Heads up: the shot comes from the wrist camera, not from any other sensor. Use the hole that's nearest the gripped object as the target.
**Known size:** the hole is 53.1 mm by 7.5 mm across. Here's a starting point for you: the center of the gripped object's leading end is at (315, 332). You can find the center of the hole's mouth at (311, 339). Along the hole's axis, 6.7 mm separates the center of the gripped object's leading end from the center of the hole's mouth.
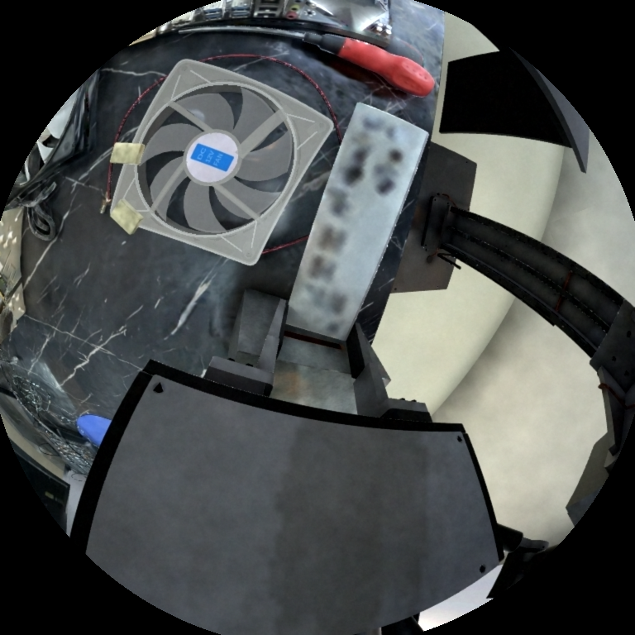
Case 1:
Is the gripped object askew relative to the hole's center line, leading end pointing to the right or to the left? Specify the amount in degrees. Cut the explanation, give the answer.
Right, 7 deg
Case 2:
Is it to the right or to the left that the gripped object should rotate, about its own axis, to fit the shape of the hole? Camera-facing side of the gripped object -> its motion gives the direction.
Right
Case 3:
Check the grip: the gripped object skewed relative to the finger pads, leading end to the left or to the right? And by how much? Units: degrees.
Right, 2 deg
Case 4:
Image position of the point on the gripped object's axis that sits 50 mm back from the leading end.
(338, 269)
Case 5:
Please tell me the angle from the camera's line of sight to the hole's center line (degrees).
59 deg
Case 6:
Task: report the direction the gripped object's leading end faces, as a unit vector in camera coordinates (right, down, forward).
[-0.32, 0.86, 0.41]
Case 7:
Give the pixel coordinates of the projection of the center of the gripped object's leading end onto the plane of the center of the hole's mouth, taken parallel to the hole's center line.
(311, 338)
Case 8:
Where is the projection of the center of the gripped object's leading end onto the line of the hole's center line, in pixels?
(314, 333)
